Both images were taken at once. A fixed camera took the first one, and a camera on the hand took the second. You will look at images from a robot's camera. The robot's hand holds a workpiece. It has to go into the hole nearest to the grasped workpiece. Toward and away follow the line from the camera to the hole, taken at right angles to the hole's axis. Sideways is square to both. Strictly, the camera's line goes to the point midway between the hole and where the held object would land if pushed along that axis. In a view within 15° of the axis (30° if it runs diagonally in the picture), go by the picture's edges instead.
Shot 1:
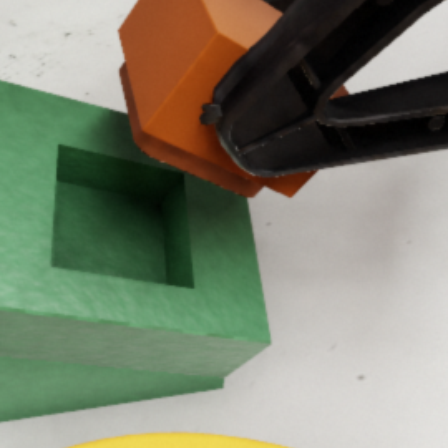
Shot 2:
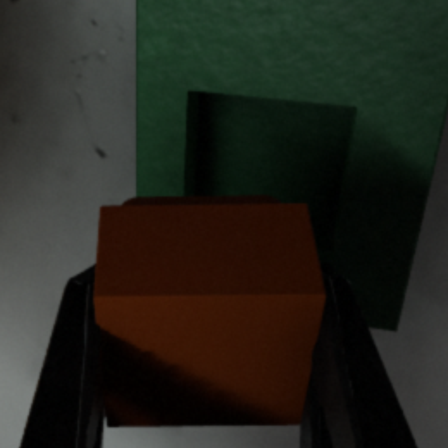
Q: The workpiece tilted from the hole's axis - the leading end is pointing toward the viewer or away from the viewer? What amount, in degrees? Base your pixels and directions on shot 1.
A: 17° toward
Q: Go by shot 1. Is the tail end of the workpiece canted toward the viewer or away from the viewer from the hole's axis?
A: Away
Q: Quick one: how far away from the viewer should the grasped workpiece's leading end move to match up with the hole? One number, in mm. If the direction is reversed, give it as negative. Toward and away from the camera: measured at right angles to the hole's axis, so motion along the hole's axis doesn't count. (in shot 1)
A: +7.5
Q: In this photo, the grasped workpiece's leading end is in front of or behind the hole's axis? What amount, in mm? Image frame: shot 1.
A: 7.5 mm in front
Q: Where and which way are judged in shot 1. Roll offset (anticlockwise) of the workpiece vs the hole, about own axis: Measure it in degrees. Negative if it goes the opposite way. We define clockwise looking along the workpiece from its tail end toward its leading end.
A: 0
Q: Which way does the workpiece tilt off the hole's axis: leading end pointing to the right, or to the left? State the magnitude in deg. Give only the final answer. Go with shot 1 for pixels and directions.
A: 4° left
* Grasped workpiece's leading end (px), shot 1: (185, 132)
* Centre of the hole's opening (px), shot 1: (124, 214)
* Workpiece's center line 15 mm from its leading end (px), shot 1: (234, 70)
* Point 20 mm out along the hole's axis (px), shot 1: (158, 165)
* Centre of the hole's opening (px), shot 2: (263, 174)
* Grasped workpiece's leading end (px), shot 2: (199, 253)
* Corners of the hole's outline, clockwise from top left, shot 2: (187, 90), (357, 106), (333, 252), (182, 232)
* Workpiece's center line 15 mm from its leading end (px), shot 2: (203, 320)
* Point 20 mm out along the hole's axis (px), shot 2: (251, 221)
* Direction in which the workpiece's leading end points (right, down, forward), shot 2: [0.00, -0.71, 0.71]
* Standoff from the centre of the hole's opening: 38.5 mm
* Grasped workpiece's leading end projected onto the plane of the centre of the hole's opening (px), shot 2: (232, 157)
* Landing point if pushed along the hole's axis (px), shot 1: (112, 237)
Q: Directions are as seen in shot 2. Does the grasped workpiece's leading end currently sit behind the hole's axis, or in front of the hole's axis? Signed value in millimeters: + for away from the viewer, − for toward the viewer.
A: -1.8
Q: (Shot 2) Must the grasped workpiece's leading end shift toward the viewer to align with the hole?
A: No
